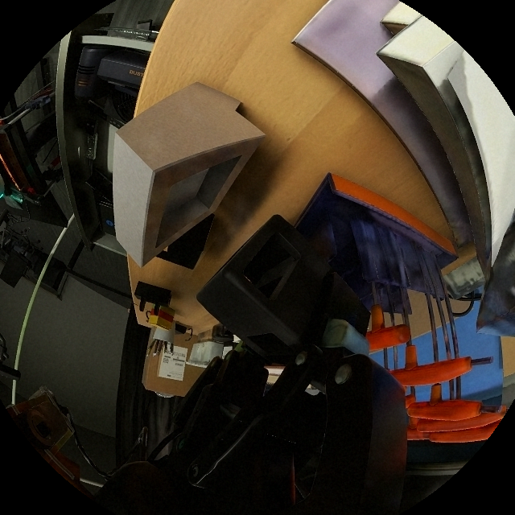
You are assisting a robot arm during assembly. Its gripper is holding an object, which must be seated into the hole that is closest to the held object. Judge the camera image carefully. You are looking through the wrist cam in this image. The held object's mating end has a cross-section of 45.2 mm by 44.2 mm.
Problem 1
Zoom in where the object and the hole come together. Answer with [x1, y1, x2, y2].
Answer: [120, 110, 390, 380]
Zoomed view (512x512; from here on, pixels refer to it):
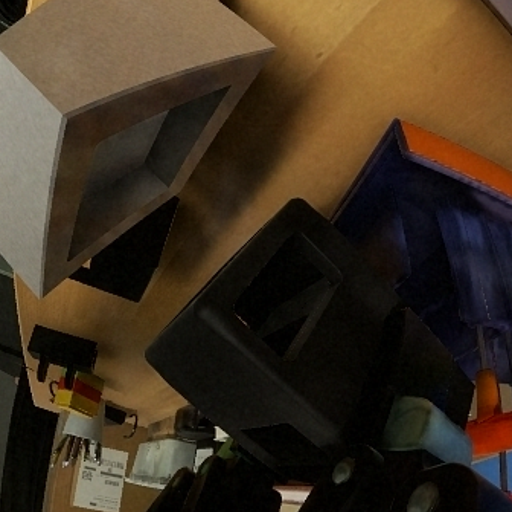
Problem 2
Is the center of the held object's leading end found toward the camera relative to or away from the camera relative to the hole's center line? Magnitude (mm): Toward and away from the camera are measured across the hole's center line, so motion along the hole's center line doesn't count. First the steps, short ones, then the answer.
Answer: Leading end at (213, 277), hole at (143, 172)
Gap along the axis ≈ 32.0 mm
Pushed straight in, it lands at (128, 193)
Its miss has a component of 3.3 px away from the camera
Scale that way ≈ 1.14 px/mm
Offset = 3.3 / 1.14 = 2.9 mm
=> away, 2.9 mm
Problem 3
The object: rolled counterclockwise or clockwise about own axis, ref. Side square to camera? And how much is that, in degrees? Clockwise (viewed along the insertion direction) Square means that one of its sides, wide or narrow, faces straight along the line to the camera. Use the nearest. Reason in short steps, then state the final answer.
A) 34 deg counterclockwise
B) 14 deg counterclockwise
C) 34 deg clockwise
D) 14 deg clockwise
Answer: Across its leading end, its midline runs from (160, 335) to (255, 232)
Square to the camera, that would run from (156, 337) to (271, 218)
So it's rolled about 34° clockwise
=> C
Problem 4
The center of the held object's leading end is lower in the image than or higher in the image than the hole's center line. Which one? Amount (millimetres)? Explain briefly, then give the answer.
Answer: Leading end at (213, 277), hole at (143, 172)
Gap along the axis ≈ 32.0 mm
Pushed straight in, it lands at (128, 193)
Its miss has a component of 25.5 px down in the image
Scale that way ≈ 3.83 px/mm
Offset = 25.5 / 3.83 = 6.7 mm
=> lower, 6.7 mm
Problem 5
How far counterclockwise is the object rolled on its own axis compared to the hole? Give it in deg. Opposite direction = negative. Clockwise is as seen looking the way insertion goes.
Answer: +2
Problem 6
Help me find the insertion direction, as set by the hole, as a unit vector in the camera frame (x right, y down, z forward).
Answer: [-0.71, -0.69, -0.10]
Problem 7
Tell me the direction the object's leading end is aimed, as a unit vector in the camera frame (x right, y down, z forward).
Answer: [-0.71, -0.69, -0.11]
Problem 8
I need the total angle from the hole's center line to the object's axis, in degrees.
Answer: 1 deg
